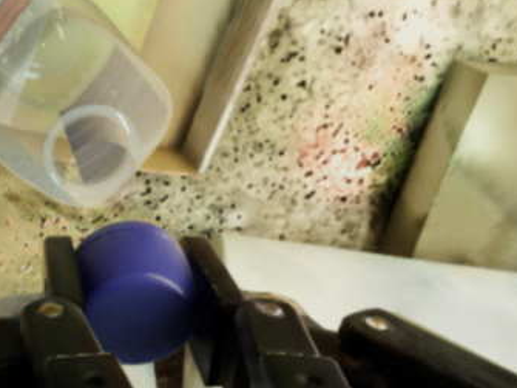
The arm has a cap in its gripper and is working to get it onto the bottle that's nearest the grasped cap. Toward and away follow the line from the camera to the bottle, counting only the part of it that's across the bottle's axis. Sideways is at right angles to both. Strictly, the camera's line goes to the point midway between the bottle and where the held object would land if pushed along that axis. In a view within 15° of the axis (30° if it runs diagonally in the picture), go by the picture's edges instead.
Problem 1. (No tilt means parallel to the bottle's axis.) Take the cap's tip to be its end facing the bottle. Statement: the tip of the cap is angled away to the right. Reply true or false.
true

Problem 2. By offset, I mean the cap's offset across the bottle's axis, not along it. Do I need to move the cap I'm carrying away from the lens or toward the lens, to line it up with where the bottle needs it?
I need to move it toward the lens.

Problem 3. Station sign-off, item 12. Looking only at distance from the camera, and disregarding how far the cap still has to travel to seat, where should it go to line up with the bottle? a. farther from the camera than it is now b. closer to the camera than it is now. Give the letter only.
b

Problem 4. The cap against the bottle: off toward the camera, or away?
away

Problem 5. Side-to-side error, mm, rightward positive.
-2.9 mm

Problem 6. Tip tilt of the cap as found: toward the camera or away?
As found, the tip is tilted 3° toward the camera.

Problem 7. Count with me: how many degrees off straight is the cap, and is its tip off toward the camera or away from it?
3 degrees, toward the camera.

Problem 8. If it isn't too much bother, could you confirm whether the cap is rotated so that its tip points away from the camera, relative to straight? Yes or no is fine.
No
